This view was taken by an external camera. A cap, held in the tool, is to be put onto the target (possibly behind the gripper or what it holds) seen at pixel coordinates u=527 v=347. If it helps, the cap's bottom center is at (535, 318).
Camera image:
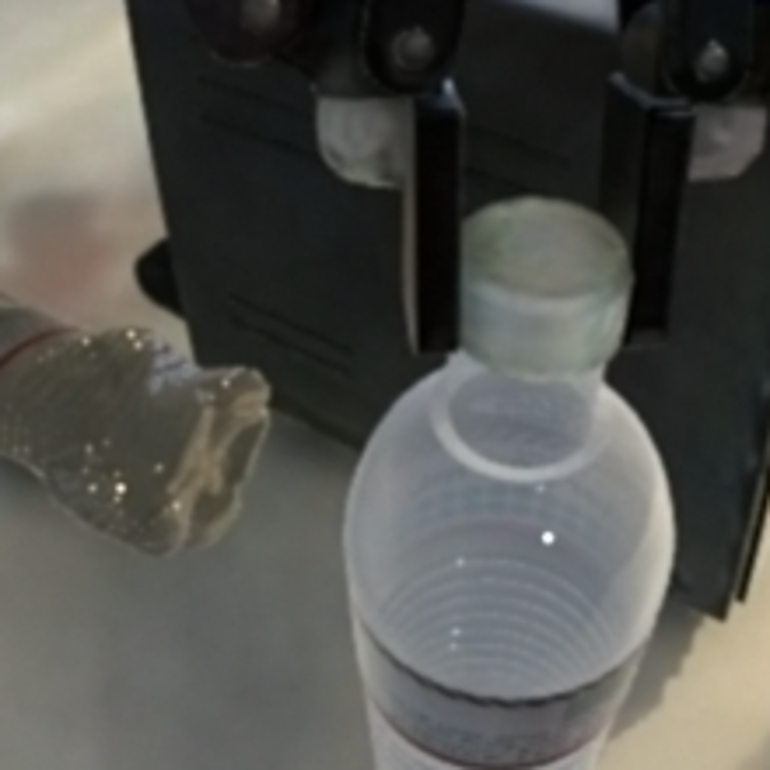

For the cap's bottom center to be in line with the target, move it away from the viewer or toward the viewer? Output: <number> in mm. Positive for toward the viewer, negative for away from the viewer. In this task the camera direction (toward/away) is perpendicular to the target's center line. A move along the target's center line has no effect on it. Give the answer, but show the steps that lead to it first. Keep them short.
Bottom at (535, 318), target at (527, 347)
Gap along the axis ≈ 2.6 mm
Pushed straight on, it lands at (534, 330)
Its miss has a component of 16.9 px away from the viewer
Scale that way ≈ 4.48 px/mm
Offset = 16.9 / 4.48 = 3.8 mm
=> 3.8

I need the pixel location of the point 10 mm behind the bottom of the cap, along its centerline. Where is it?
(541, 268)

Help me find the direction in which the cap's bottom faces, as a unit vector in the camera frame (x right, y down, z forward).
[-0.06, 0.72, 0.69]

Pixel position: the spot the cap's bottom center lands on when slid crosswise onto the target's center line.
(529, 334)
